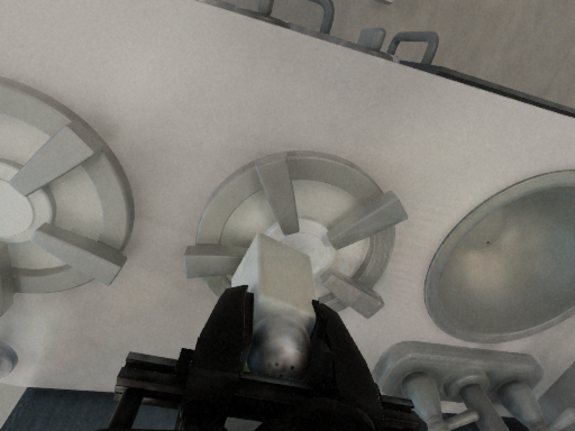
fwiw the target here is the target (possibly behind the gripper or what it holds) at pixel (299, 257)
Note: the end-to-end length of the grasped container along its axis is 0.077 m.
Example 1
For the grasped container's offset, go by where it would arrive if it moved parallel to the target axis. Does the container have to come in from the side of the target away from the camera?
No

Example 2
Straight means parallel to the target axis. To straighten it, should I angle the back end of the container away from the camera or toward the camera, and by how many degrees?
Away from the camera, 9 degrees

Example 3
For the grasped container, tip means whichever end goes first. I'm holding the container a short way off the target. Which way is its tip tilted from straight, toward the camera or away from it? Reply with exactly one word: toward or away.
away

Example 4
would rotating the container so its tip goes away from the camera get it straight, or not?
no

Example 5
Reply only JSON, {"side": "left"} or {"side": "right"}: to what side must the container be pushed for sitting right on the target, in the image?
{"side": "right"}

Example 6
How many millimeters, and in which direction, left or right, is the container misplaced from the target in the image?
18.1 mm, left

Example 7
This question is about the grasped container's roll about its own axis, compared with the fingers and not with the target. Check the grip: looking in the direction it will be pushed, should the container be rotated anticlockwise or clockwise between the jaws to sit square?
It should be rotated anticlockwise between the jaws.

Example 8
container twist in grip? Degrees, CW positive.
+13°
